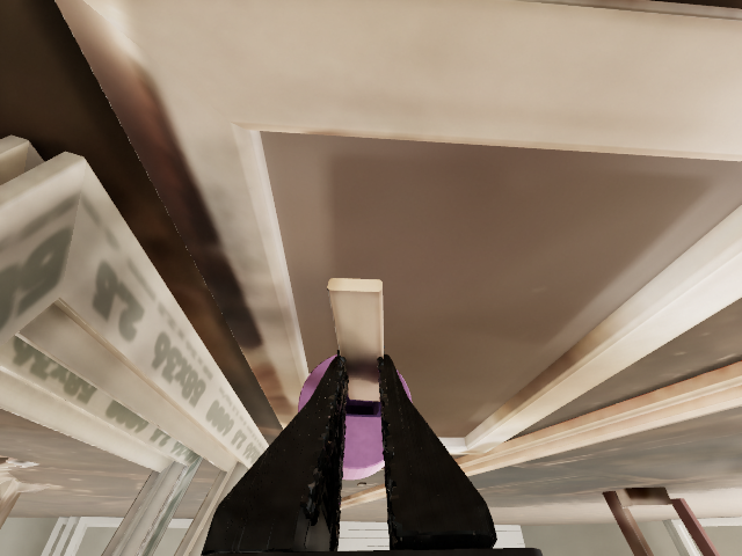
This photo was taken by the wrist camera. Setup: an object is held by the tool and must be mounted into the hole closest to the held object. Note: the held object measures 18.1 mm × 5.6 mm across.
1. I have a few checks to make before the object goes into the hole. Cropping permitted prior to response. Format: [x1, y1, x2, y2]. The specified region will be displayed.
[290, 320, 420, 450]
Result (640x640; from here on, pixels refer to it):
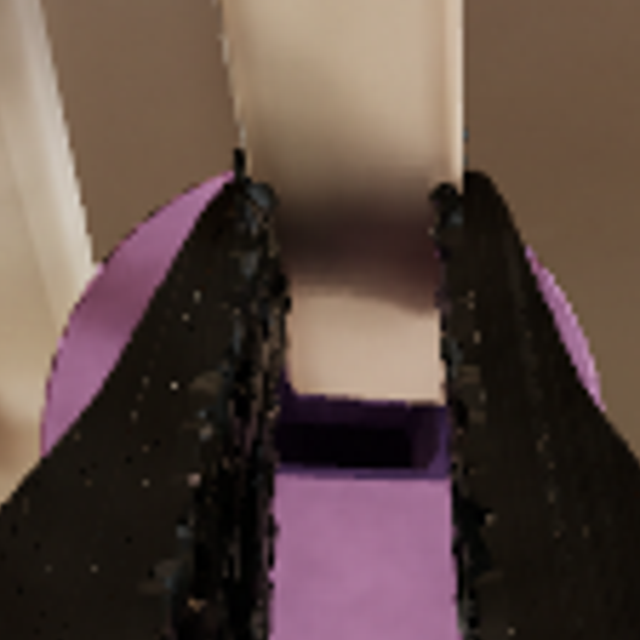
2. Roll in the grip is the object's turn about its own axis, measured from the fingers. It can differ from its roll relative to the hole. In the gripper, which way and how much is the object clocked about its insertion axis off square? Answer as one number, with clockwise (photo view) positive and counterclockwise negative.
6°
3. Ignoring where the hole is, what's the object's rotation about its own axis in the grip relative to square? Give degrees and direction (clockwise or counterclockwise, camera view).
6° clockwise
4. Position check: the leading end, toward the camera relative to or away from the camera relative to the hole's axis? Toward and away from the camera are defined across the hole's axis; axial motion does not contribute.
away
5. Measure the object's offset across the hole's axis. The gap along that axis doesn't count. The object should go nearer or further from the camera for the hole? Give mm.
Nearer, 1.5 mm.
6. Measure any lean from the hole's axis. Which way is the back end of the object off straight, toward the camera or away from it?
Away from the camera, by 4°.
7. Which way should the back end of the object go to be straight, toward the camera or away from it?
Toward the camera, by 4°.
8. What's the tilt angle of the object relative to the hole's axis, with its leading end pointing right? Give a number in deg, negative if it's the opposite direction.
+10
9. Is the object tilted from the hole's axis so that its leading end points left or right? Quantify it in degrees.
right, 10°
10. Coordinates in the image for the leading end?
(378, 371)
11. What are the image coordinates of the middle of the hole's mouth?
(328, 412)
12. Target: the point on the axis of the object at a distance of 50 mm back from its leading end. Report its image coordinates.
(348, 91)
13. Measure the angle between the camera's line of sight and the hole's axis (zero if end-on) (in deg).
18°
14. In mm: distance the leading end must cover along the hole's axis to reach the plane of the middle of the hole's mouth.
11.7 mm
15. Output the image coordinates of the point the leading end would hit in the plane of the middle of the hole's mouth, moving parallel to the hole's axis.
(367, 409)
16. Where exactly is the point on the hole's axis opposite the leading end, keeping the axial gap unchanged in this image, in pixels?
(336, 374)
